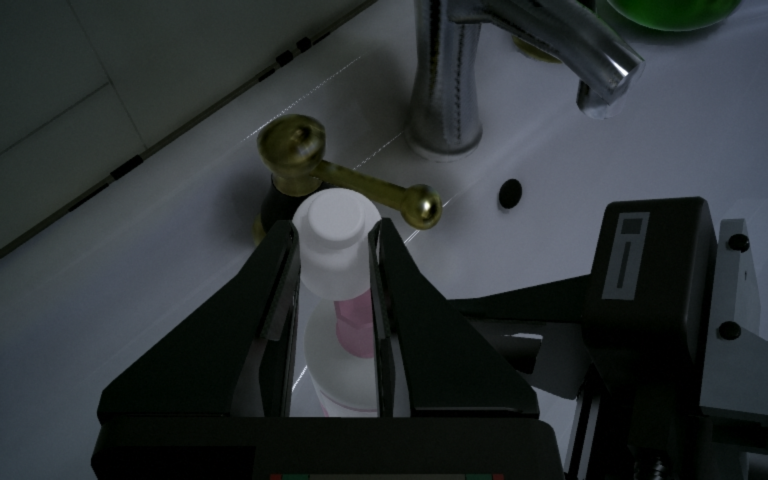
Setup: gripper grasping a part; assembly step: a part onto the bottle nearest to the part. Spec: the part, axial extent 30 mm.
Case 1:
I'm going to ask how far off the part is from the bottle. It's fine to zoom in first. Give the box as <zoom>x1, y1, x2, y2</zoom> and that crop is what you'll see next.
<zoom>220, 130, 470, 380</zoom>
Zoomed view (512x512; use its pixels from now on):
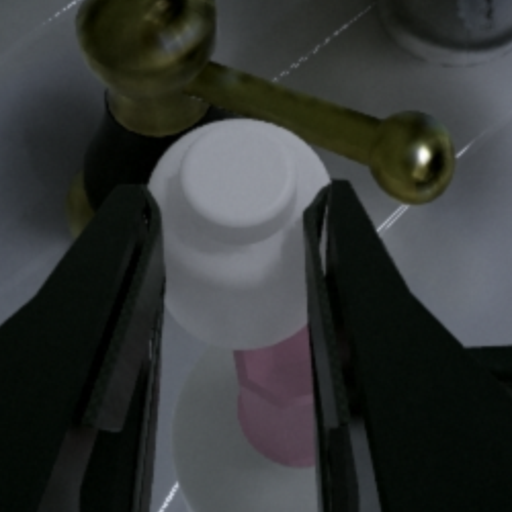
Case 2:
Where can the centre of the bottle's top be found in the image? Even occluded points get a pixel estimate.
(294, 349)
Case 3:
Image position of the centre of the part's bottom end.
(243, 268)
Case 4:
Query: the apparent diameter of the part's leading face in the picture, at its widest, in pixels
173
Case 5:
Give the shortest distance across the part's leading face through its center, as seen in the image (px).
158
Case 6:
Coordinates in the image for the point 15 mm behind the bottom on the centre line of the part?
(241, 222)
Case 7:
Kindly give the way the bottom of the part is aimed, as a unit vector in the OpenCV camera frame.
[-0.04, 0.41, 0.91]
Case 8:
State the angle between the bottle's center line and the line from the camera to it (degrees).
26
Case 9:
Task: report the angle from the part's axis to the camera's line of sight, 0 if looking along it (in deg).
23
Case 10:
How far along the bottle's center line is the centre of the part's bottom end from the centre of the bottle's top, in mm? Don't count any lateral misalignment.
11 mm
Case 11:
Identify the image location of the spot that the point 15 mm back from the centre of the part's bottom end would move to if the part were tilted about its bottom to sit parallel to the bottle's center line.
(232, 211)
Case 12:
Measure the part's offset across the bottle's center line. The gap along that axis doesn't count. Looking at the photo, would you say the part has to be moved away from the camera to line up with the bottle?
No
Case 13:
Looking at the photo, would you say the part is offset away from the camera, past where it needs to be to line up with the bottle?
Yes
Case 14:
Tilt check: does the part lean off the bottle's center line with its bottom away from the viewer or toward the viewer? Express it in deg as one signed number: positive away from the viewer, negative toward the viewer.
7
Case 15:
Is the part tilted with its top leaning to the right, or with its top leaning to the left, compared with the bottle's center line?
Right
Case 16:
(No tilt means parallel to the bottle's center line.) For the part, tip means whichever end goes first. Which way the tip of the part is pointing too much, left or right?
It points too much to the left.
